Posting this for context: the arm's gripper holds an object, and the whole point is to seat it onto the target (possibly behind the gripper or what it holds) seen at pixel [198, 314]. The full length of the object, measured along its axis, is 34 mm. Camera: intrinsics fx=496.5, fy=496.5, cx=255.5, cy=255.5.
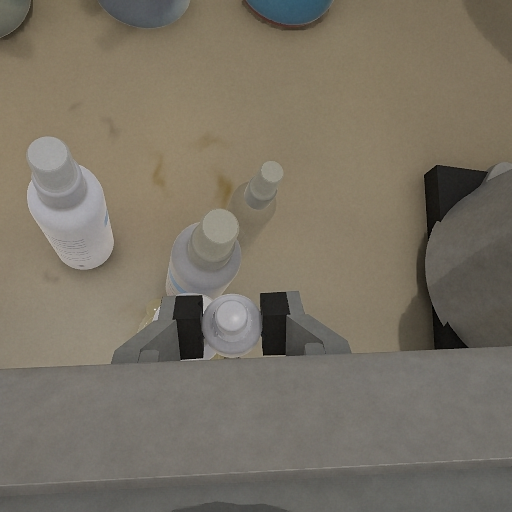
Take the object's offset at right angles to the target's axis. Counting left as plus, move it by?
11.9 mm
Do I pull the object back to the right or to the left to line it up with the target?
left
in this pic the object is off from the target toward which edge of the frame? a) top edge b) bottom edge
b
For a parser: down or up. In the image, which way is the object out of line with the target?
down
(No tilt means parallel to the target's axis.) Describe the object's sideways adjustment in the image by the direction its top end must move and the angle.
Right, 10°
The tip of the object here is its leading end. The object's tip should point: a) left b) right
a
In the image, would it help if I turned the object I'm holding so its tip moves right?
No
